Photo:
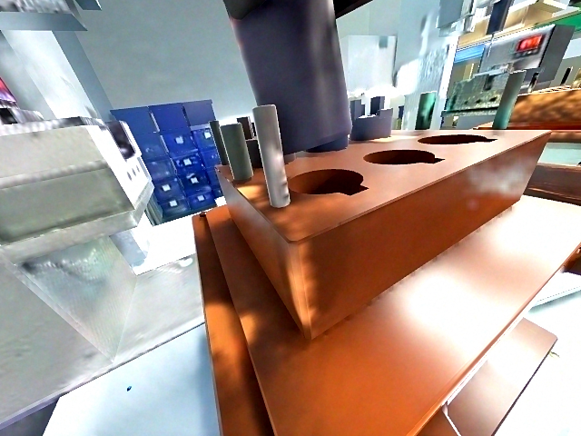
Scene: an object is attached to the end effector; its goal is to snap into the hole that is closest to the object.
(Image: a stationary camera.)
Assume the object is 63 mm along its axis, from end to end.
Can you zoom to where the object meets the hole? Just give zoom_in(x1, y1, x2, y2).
zoom_in(240, 0, 510, 270)
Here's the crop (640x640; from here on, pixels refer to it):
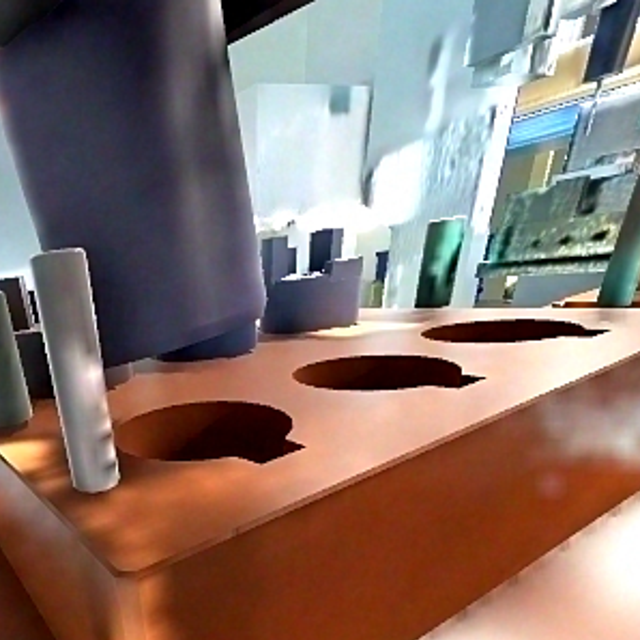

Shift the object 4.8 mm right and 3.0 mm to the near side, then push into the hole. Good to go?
No. Tilt the object's tail end 9.5° right and 4.1° to the near side, pivoting on its bottom. Then make that move, and slide it straight in.
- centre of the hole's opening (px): (207, 429)
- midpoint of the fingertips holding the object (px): (59, 14)
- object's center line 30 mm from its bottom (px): (113, 104)
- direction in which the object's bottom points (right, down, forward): [0.29, 0.88, 0.38]
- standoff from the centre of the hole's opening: 13.2 mm
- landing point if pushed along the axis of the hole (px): (177, 425)
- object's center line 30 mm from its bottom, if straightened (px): (150, 86)
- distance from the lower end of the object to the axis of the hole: 5.6 mm
